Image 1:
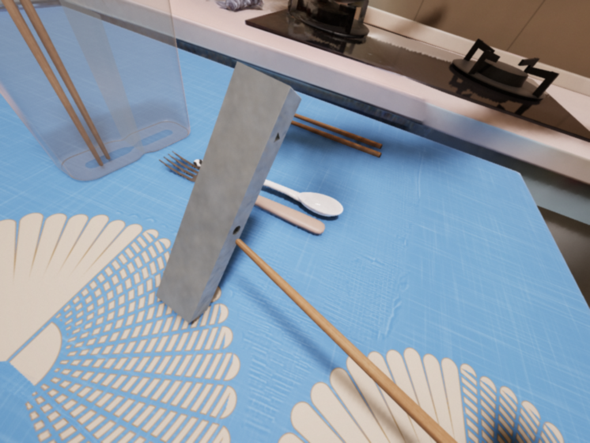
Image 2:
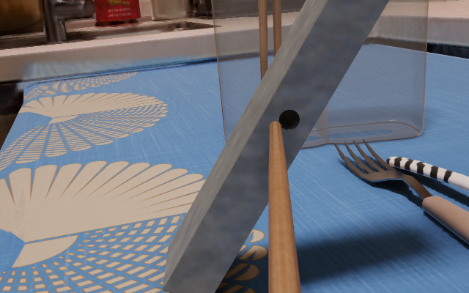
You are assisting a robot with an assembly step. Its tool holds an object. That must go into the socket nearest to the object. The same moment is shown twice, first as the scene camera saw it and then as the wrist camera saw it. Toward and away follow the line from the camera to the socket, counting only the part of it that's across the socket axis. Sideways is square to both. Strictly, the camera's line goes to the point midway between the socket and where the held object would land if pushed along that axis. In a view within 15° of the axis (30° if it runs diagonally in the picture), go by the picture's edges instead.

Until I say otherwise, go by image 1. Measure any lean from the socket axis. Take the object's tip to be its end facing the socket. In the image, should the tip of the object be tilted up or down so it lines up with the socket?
down
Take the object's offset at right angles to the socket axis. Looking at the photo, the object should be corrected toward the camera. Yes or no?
No
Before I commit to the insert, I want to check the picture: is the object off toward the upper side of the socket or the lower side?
It's off toward the lower side in the picture.
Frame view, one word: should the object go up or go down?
up
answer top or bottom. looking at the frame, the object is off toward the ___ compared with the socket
bottom
